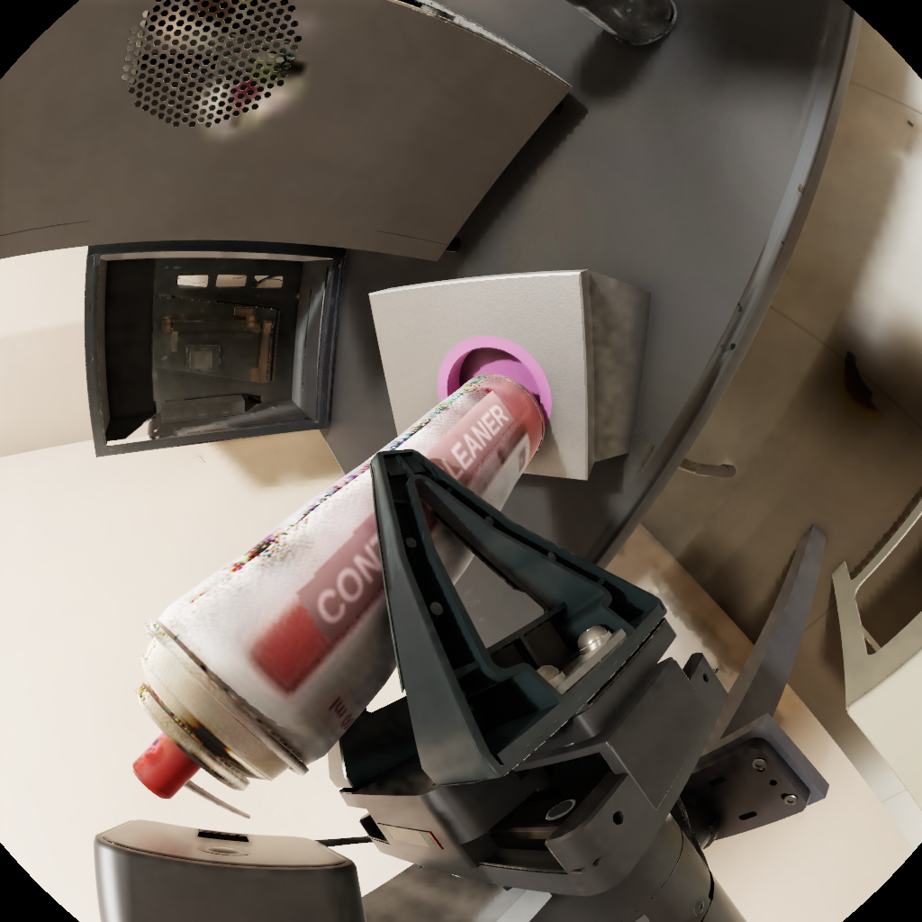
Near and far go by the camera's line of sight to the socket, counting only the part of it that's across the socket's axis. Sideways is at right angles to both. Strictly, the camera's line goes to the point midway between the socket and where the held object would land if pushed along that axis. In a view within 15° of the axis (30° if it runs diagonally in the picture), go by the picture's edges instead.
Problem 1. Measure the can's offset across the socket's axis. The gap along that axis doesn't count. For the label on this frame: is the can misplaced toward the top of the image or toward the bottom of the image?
Bottom
